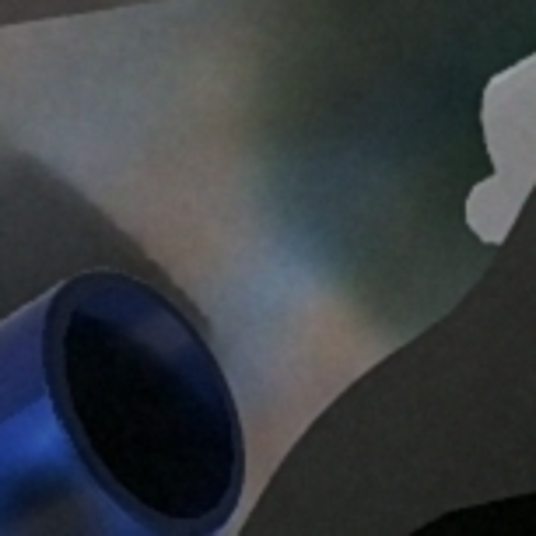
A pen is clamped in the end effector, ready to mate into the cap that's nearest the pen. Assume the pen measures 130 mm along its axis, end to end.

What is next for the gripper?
Shift the pen 0.6 mm nearer to the camera. Then guide it straight in.
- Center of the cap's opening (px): [151, 401]
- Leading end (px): [472, 225]
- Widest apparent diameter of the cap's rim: 250 px
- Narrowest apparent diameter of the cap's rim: 142 px
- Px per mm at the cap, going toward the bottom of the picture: 18.2
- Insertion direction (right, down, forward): [-0.80, 0.51, 0.31]
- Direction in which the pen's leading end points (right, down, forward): [-0.81, 0.50, 0.31]
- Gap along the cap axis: 22.0 mm
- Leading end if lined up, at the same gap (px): [464, 220]
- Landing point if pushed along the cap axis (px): [160, 405]
